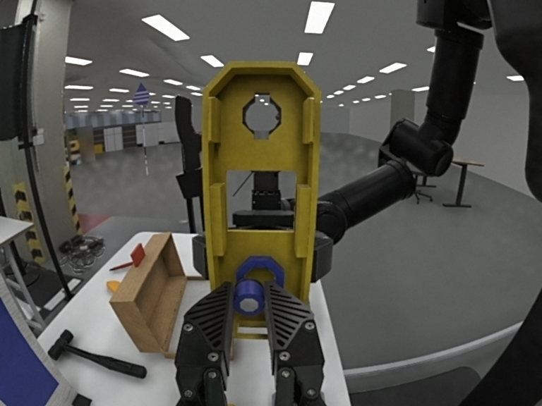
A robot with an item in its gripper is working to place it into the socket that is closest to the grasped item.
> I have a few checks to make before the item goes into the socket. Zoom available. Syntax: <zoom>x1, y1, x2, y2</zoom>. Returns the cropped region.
<zoom>200, 240, 300, 340</zoom>
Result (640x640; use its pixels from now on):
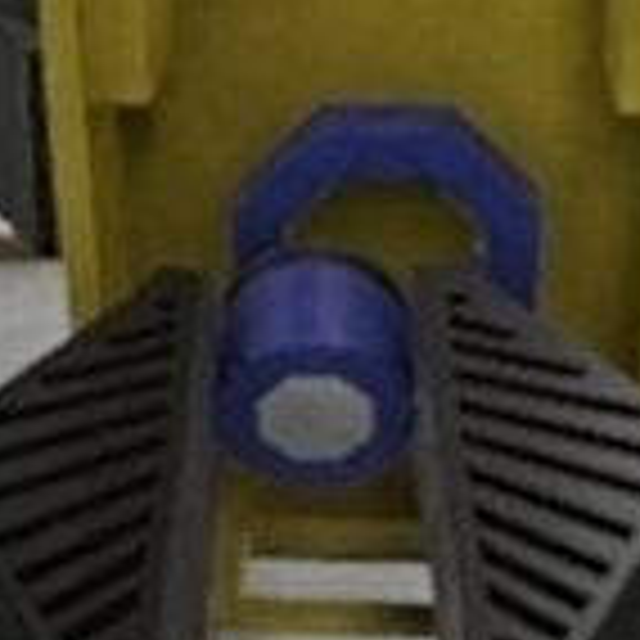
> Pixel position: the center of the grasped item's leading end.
(313, 307)
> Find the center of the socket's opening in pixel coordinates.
(384, 269)
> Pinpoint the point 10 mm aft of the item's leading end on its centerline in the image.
(314, 362)
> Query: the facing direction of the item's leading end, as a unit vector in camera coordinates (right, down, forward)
[-0.08, -0.33, 0.94]
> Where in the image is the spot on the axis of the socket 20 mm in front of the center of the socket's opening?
(379, 367)
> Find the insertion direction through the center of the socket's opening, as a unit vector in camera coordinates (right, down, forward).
[-0.01, -0.24, 0.97]
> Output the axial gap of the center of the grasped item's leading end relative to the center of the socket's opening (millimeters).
2.5
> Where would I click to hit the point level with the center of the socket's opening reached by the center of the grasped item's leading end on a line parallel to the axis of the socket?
(314, 296)
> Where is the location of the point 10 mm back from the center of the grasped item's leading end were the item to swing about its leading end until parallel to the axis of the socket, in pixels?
(307, 356)
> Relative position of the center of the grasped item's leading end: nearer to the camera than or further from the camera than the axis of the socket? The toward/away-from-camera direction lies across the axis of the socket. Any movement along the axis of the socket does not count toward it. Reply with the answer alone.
Further
